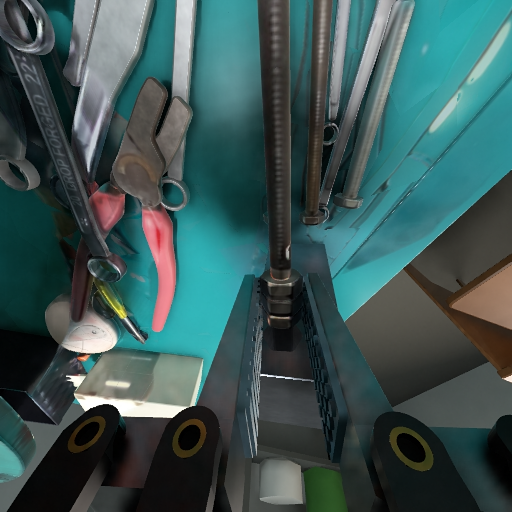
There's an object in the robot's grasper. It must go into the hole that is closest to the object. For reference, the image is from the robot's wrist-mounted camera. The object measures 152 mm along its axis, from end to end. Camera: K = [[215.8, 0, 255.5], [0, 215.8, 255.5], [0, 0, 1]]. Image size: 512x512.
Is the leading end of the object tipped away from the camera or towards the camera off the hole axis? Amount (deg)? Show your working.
Leading end at (282, 317)
50 mm back along its center line: (279, 213)
If it were straight, that would be at (279, 221)
The difference has a component of 11.2 px away from the camera
At about 1.17 px/mm, that's 11.2 / 1.17 = 9.6 mm
Its tail end leans asin(9.6 / 50) = 11° that way, so its leading end points towards the camera
Final answer: 11 degrees towards
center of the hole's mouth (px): (282, 334)
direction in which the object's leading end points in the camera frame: [0.07, 0.91, 0.40]
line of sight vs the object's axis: 50 degrees
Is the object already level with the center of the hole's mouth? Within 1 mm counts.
no
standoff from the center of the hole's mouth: 13.6 mm
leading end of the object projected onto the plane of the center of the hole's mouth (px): (282, 334)
